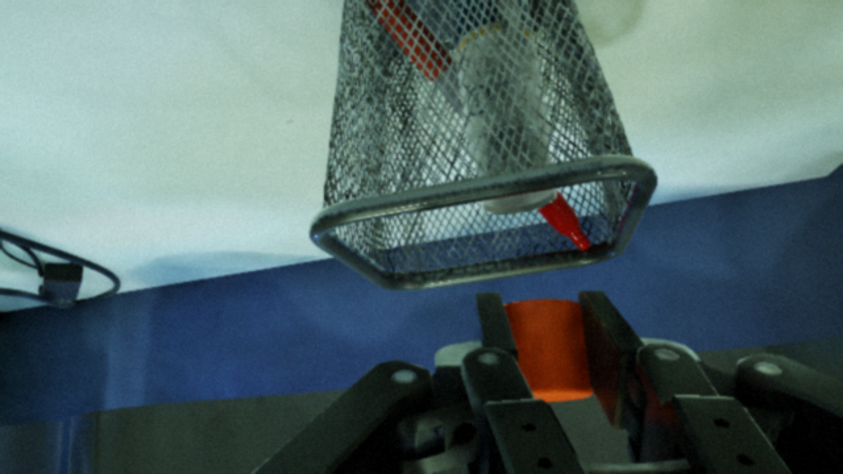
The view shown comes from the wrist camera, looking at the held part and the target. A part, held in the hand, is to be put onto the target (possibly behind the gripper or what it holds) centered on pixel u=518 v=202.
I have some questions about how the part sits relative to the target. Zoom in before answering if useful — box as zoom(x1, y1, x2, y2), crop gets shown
zoom(400, 140, 690, 430)
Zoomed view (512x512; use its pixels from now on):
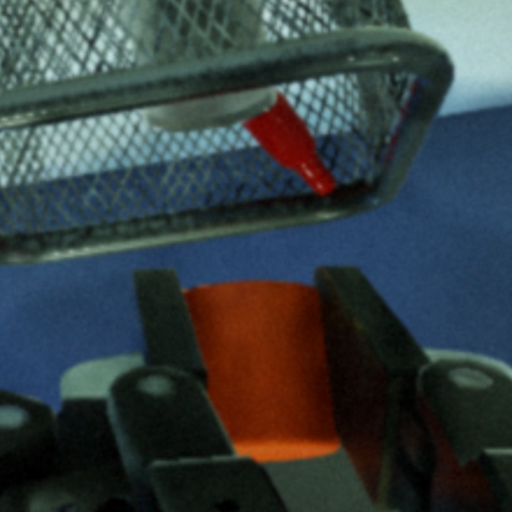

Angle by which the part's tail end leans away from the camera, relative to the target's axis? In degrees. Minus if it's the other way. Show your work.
If it were straight, the part would be seen about 82° from end-on
It's seen about 76° from end-on
Its tail end leans 82 - 76 = 6° closer to the camera, so its leading end points farther from the camera
Answer: -6

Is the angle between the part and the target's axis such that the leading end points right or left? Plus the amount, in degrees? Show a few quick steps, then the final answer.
Leading end at [239, 301]
20 mm back along its center line: [251, 421]
If it were straight, that would be at [258, 422]
The difference has a component of 7.2 px left
At about 6.27 px/mm, that's 7.2 / 6.27 = 1.1 mm
Its tail end leans asin(1.1 / 20) = 3° that way, so its leading end points right
Answer: Right, 3 deg

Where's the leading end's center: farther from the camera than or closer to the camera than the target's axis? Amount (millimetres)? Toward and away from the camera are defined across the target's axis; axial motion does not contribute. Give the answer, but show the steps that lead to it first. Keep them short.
Leading end at [239, 301], target at [208, 110]
Gap along the axis ≈ 33.3 mm
Pushed straight on, it lands at [209, 116]
Its miss has a component of 7.0 px farther from the camera
Scale that way ≈ 1.82 px/mm
Offset = 7.0 / 1.82 = 3.8 mm
Answer: Farther, 3.8 mm

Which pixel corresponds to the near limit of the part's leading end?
[236, 280]

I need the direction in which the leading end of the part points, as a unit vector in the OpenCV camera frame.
[-0.02, -0.93, 0.37]

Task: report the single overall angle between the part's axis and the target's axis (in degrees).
6 deg
